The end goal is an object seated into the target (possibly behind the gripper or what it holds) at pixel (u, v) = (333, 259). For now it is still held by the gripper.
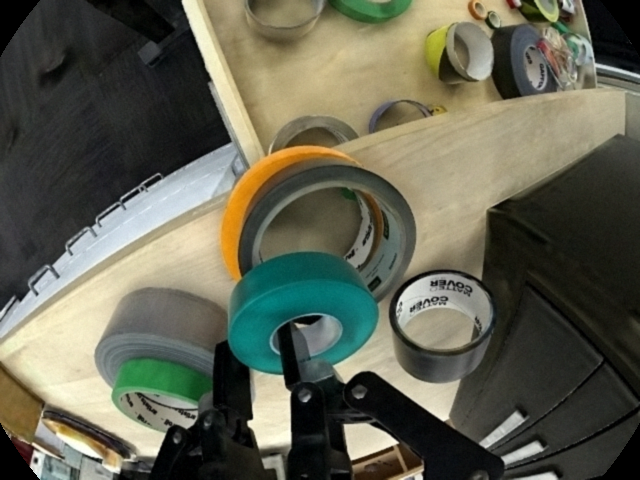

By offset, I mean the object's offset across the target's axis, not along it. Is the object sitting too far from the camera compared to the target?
Yes

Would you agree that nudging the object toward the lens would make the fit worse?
No

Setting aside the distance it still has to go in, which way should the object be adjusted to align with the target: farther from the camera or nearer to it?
Nearer

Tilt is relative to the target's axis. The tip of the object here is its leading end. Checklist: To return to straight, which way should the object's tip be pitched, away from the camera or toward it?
The tip should be pitched 4.3° away from the camera.

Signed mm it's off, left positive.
24.7 mm

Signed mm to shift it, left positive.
-24.7 mm

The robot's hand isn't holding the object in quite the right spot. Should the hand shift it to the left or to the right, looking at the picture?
It should shift it to the right.
